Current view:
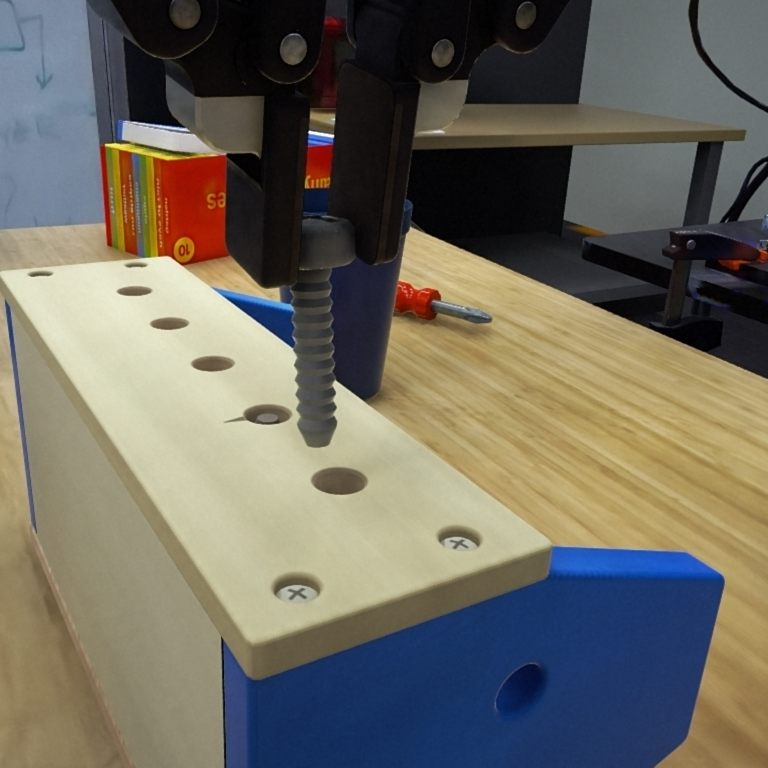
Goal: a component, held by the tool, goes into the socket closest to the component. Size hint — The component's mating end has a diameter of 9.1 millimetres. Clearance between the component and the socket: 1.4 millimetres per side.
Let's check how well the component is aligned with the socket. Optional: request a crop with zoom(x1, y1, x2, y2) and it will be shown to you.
zoom(150, 260, 420, 530)
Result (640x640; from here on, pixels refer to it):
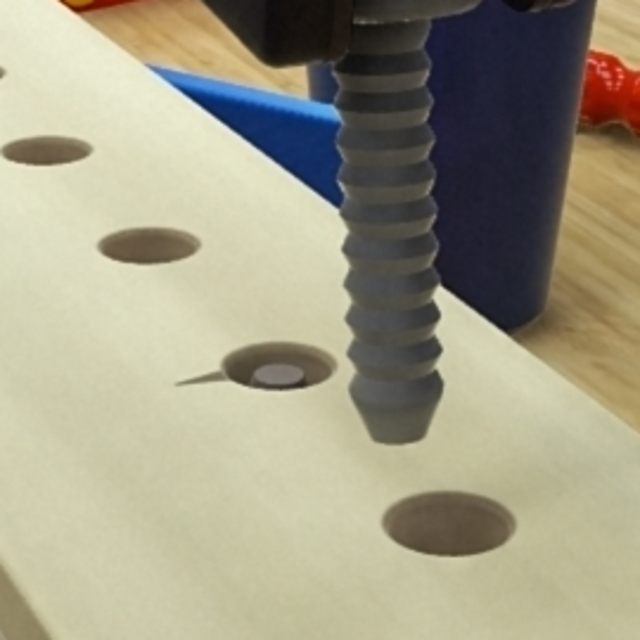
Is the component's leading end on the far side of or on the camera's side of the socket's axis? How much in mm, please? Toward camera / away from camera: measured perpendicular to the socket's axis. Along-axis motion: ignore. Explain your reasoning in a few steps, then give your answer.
Bottom at (398, 434), socket at (449, 522)
Gap along the axis ≈ 9.8 mm
Pushed straight in, it lands at (396, 524)
Its miss has a component of 3.9 px towards the camera
Scale that way ≈ 5.03 px/mm
Offset = 3.9 / 5.03 = 0.8 mm
Final answer: 0.8 mm to the camera's side
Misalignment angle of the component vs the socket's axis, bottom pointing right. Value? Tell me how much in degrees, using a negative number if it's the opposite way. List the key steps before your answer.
Bottom at (398, 434)
30 mm back along its center line: (384, 126)
If it were straight, that would be at (406, 136)
The difference has a component of 22.7 px left
At about 11.06 px/mm, that's 22.7 / 11.06 = 2.1 mm
Its upper end leans asin(2.1 / 30) = 4° that way, so its bottom points right
Final answer: 4
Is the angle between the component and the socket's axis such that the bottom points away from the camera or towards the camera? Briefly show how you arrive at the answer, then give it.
If it were straight, the component would be seen about 63° from end-on
It's seen about 70° from end-on
Its upper end leans 70 - 63 = 7° away from the camera, so its bottom points towards the camera
Final answer: towards
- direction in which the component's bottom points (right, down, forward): [0.02, 0.96, 0.29]
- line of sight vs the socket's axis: 61°
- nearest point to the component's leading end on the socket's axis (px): (452, 432)
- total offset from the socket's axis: 5.2 mm
